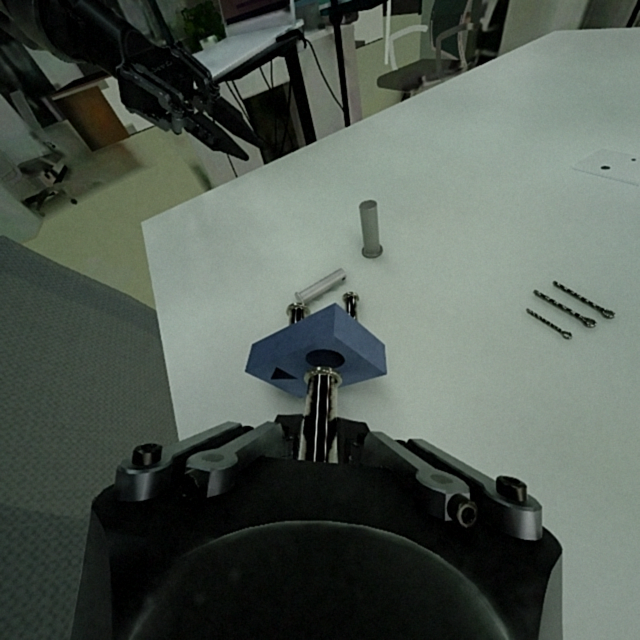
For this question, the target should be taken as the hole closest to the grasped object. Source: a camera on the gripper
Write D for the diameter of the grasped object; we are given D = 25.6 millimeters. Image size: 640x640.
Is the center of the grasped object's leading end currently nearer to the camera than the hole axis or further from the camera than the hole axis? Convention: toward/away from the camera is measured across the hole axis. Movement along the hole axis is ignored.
Further

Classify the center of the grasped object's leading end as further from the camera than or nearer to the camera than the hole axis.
Further

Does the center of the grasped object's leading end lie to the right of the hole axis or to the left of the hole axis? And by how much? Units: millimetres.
0.2 mm left

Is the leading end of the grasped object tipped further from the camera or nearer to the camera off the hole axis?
Further
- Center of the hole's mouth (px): [324, 359]
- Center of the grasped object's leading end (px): [323, 375]
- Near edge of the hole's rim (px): [325, 349]
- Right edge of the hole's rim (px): [344, 361]
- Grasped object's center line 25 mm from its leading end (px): [320, 410]
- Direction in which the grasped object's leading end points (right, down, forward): [0.07, -0.74, 0.67]
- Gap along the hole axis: 9.2 mm
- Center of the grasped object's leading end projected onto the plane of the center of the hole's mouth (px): [324, 364]
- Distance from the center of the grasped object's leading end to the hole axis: 6.1 mm
